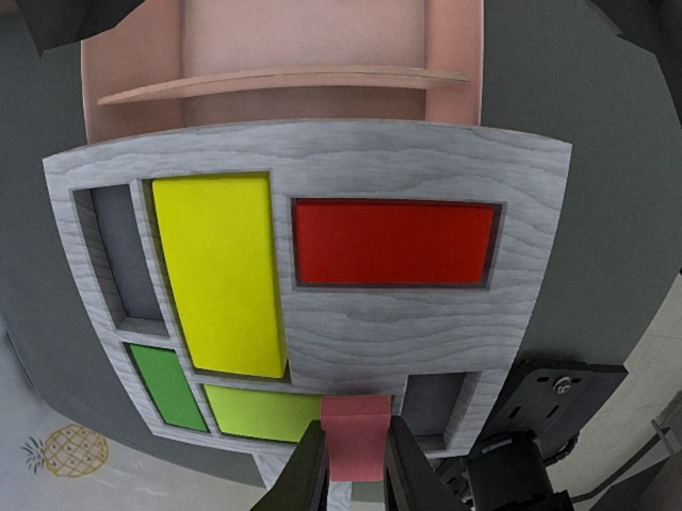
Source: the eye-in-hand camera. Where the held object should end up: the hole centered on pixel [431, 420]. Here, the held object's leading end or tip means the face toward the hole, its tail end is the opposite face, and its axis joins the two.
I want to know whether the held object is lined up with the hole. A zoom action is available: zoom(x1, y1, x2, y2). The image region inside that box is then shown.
zoom(180, 171, 520, 511)
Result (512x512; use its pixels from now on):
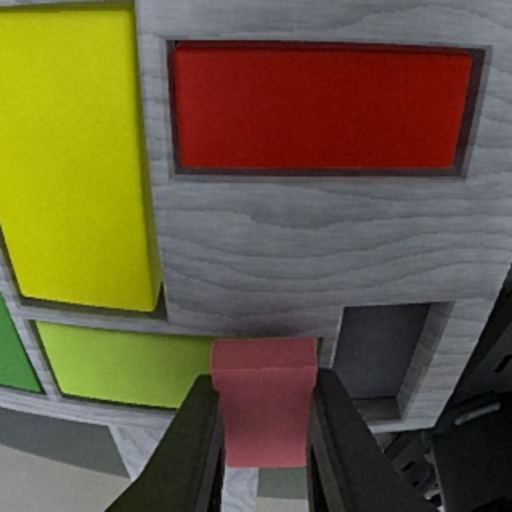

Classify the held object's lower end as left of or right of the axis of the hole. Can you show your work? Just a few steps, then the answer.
Leading end at (265, 398), hole at (378, 375)
Gap along the axis ≈ 3.2 mm
Pushed straight in, it lands at (265, 386)
Its miss has a component of 114.1 px left
Scale that way ≈ 4.59 px/mm
Offset = 114.1 / 4.59 = 24.9 mm
=> Left

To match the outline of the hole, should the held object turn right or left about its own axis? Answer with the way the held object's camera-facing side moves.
Right
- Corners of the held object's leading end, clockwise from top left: (211, 337), (314, 334), (305, 440), (227, 442)
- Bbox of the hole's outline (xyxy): [317, 301, 453, 427]
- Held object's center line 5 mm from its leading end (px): (265, 417)
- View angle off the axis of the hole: 56 degrees
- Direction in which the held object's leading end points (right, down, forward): [0.02, -0.44, 0.90]
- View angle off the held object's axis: 57 degrees
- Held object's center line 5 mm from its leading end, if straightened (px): (265, 417)
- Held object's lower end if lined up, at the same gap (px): (380, 386)
